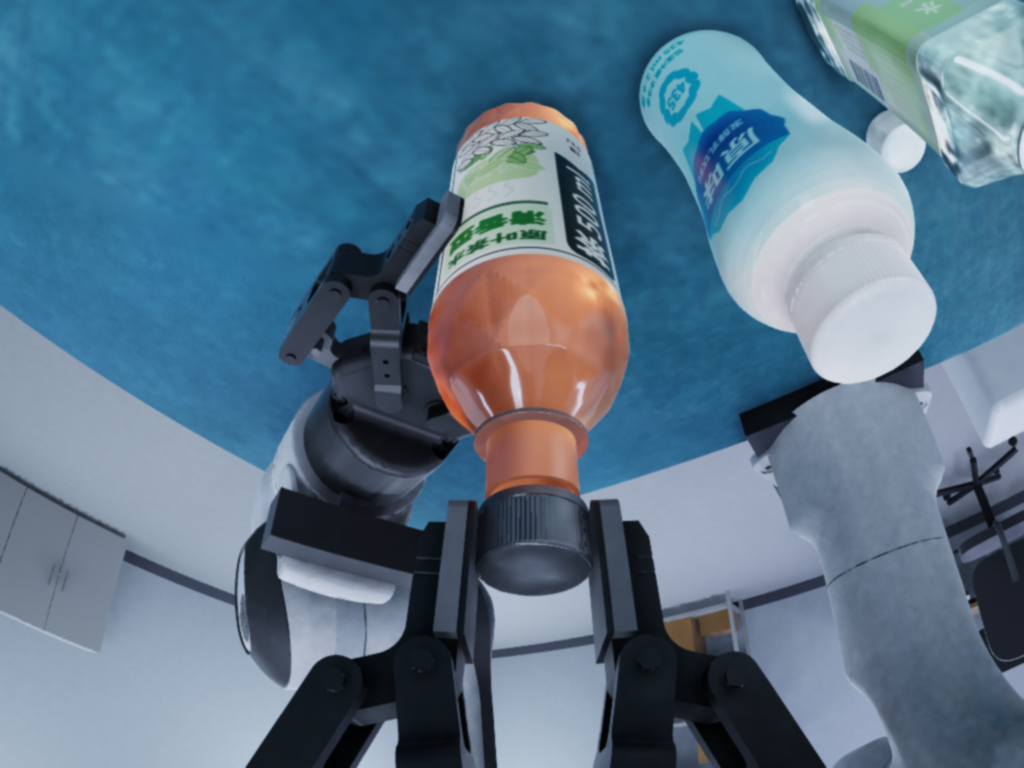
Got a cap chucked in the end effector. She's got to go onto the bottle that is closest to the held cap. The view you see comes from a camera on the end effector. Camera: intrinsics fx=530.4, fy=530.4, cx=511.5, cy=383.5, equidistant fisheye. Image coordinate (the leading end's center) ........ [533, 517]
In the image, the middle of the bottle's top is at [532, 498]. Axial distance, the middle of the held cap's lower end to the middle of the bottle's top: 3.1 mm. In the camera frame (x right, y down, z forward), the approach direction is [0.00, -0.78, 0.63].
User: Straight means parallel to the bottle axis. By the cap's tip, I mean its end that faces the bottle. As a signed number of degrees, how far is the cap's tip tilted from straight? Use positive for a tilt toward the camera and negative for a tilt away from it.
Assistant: -9°
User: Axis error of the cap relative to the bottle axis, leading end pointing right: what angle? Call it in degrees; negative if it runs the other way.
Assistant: 1
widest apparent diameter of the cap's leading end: 111 px
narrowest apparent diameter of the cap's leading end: 62 px
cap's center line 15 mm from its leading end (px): [534, 565]
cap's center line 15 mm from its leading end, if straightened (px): [534, 569]
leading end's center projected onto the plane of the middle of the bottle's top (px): [533, 507]
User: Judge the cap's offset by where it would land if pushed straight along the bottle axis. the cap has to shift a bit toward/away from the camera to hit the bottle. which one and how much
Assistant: toward, 5.4 mm
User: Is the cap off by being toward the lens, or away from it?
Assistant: Away from the lens, 5.4 mm.
